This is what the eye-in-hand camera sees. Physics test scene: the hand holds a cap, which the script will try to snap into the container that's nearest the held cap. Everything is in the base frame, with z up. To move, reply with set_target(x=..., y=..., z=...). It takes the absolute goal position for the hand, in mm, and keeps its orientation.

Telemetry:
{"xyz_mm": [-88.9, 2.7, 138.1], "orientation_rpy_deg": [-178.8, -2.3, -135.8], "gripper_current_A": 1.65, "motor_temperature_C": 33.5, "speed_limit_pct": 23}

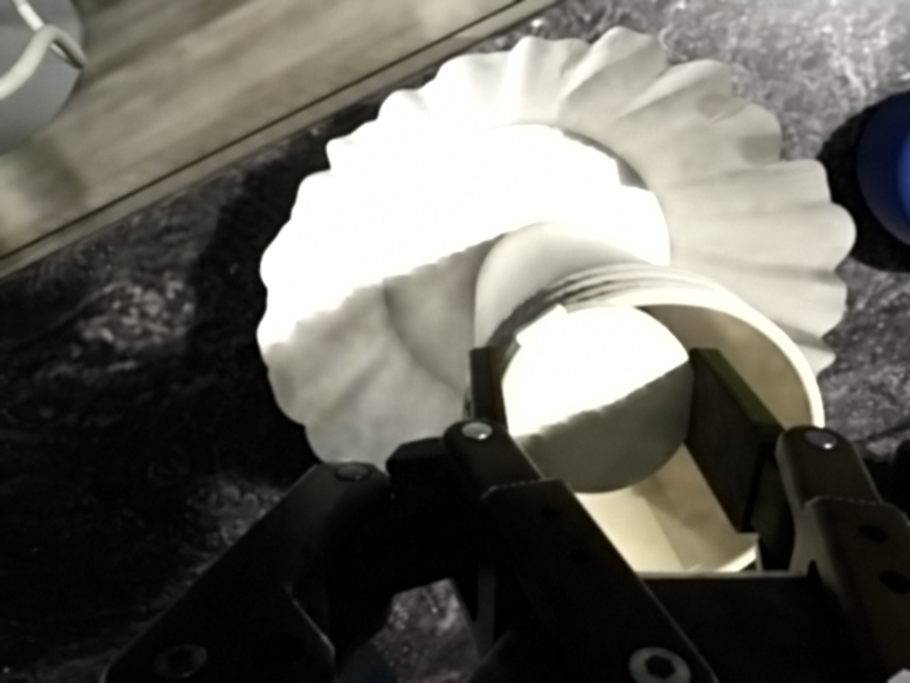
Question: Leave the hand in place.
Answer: set_target(x=-88.9, y=2.7, z=138.1)

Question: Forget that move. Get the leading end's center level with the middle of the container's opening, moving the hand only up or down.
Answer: set_target(x=-88.9, y=2.7, z=134.9)
